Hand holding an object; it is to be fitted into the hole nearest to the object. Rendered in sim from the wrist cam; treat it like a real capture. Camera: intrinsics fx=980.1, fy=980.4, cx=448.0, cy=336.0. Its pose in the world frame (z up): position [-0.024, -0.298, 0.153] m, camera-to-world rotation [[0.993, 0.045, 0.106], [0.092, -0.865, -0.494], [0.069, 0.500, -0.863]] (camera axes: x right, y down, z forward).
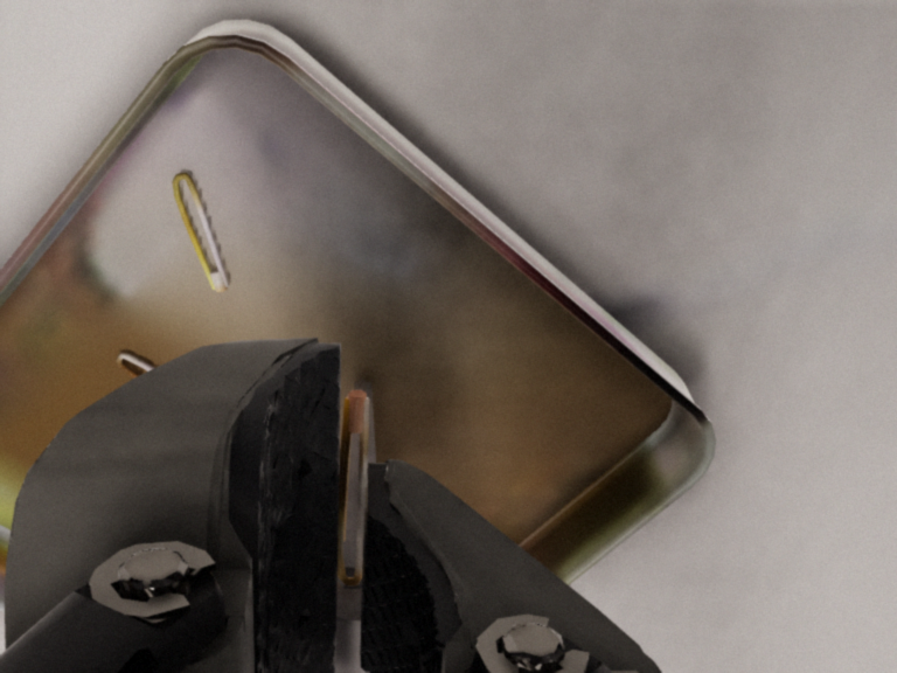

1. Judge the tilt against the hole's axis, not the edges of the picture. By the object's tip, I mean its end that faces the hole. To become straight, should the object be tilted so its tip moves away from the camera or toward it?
It should be tilted so its tip moves away from the camera.
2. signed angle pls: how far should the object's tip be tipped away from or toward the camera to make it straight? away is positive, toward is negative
+8°
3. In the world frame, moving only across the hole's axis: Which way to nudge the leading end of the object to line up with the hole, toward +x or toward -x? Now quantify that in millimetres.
1.8 mm +x
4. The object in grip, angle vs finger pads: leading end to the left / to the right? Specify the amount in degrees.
1° left
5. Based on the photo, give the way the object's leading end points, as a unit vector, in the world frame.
[0.01, -0.99, 0.14]
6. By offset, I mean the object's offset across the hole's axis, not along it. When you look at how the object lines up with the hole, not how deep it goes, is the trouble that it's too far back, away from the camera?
No
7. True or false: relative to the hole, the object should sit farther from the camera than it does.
True
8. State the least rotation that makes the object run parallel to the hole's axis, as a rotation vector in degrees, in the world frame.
[8, 0, 0]
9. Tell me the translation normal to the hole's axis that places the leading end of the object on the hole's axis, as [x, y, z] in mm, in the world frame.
[1.8, 0.0, -1.7]
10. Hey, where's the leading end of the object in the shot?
x=349, y=585
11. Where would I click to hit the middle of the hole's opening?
x=363, y=577
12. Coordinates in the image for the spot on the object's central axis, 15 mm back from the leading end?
x=353, y=489
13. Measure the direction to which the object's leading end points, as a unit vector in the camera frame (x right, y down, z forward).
[-0.07, 0.92, 0.37]
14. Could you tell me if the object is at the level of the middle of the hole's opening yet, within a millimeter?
Yes
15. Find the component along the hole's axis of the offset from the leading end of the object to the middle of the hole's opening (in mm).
0.2
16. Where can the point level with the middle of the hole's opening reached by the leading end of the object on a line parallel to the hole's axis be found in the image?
x=349, y=586
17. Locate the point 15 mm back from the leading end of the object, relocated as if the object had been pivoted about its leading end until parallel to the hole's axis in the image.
x=354, y=499
